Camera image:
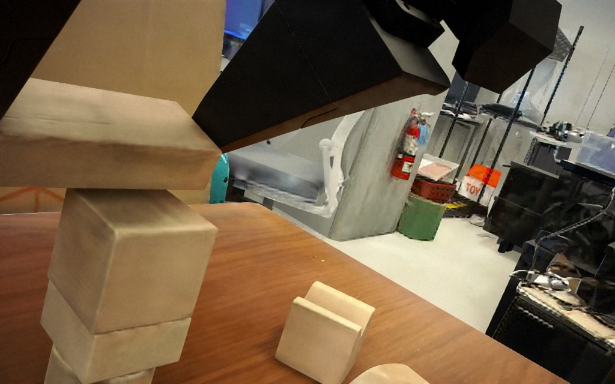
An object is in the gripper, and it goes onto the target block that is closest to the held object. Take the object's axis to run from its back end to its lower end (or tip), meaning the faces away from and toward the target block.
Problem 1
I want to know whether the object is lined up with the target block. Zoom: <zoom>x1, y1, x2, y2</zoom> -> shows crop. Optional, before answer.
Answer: <zoom>0, 0, 360, 360</zoom>
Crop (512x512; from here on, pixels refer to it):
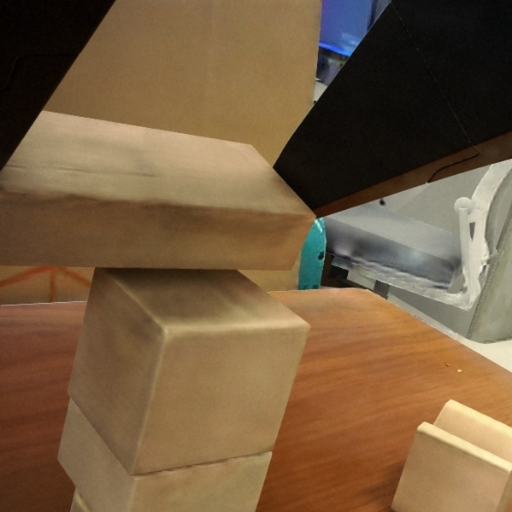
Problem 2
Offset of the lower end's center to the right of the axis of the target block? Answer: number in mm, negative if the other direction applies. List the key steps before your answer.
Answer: Lower end at [130, 224], target block at [204, 293]
Gap along the axis ≈ 5.8 mm
Pushed straight on, it lands at [124, 252]
Its miss has a component of 88.0 px to the left
Scale that way ≈ 5.52 px/mm
Offset = 88.0 / 5.52 = 15.9 mm
Answer: -15.9
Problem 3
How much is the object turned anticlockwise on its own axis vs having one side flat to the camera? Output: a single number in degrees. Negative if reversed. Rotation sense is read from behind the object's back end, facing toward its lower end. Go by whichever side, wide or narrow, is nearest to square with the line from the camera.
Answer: 31
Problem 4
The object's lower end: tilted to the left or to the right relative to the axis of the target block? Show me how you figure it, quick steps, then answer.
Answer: Lower end at [130, 224]
10 mm back along its center line: [146, 181]
If it were straight, that would be at [141, 175]
The difference has a component of 6.6 px to the right
At about 5.66 px/mm, that's 6.6 / 5.66 = 1.2 mm
Its back end leans asin(1.2 / 10) = 7° that way, so its lower end points to the left
Answer: left
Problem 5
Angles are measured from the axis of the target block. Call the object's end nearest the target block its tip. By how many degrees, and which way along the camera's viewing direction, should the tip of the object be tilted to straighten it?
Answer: 12° toward the camera
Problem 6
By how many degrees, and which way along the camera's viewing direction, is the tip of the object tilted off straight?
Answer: 12° away from the camera
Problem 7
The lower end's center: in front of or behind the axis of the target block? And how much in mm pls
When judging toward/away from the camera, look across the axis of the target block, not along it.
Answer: behind, 13.2 mm
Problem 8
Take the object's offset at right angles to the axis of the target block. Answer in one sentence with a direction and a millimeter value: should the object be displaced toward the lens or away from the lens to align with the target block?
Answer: It should be displaced 13.2 mm toward the lens.
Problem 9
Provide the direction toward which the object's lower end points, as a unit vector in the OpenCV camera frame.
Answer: [-0.46, 0.80, 0.39]
